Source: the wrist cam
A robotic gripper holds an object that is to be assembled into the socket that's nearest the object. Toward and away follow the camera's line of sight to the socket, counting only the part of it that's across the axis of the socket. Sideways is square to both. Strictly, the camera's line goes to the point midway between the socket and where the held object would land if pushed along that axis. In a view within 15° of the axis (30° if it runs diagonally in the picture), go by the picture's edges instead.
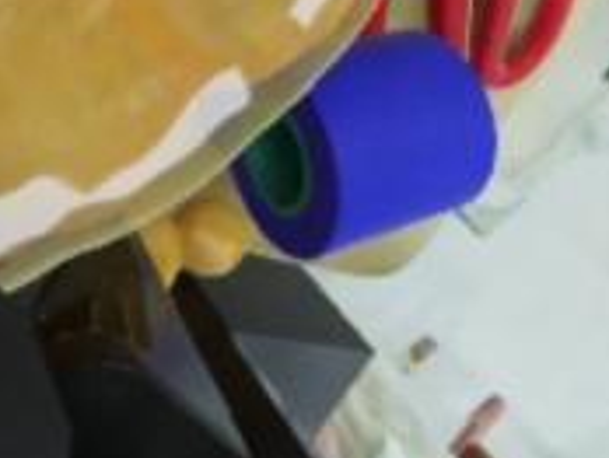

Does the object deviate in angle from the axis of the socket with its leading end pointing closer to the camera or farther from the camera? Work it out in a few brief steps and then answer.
If it were straight, the object would be seen about 64° from end-on
It's seen about 78° from end-on
Its back end leans 78 - 64 = 14° farther from the camera, so its leading end points closer to the camera
So: Closer

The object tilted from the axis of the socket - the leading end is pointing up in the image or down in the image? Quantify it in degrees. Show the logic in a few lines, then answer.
Leading end at (250, 227)
20 mm back along its center line: (171, 242)
If it were straight, that would be at (178, 249)
The difference has a component of 8.2 px up in the image
At about 4.36 px/mm, that's 8.2 / 4.36 = 1.9 mm
Its back end leans asin(1.9 / 20) = 5° that way, so its leading end points down in the image
So: 5 deg down
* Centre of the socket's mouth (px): (274, 157)
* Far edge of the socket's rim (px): (251, 165)
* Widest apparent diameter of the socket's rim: 102 px
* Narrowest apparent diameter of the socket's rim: 50 px
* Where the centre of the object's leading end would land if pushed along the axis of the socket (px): (284, 216)
